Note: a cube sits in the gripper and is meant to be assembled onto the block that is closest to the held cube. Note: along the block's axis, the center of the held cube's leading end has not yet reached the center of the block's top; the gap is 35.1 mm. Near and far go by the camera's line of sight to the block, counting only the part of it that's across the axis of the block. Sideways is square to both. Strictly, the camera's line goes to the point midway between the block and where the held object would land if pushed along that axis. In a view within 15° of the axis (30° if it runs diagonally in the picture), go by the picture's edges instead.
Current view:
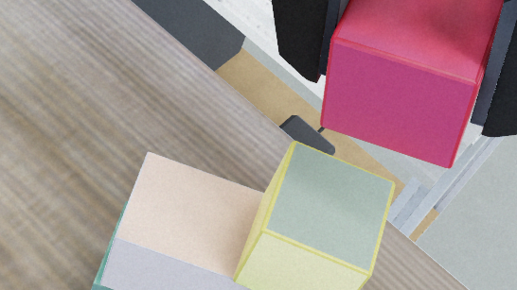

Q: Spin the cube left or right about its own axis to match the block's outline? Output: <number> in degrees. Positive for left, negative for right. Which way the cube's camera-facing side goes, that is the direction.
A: -5

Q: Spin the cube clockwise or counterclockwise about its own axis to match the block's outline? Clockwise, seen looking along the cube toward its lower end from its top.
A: Counterclockwise

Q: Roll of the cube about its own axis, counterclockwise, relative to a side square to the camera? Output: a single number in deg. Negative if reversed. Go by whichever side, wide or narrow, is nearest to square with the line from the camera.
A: -6

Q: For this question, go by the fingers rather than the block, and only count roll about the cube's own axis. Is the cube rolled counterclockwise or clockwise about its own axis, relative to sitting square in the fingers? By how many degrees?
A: 0°

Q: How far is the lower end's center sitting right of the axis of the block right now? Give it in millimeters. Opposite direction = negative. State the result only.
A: 0.8

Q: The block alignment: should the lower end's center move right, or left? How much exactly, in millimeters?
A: 0.8 mm left

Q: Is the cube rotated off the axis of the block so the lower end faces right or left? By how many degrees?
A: 12° right

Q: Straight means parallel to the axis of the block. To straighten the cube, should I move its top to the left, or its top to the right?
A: Top to the right

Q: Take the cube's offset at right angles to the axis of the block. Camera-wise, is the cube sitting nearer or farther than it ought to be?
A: farther
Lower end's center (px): (402, 102)
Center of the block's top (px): (331, 204)
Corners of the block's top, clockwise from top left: (293, 137), (398, 181), (372, 276), (259, 229)
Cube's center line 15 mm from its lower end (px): (412, 59)
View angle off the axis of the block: 36°
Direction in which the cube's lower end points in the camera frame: [-0.02, 0.60, 0.80]
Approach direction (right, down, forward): [-0.24, 0.56, 0.79]
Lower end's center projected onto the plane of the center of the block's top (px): (351, 180)
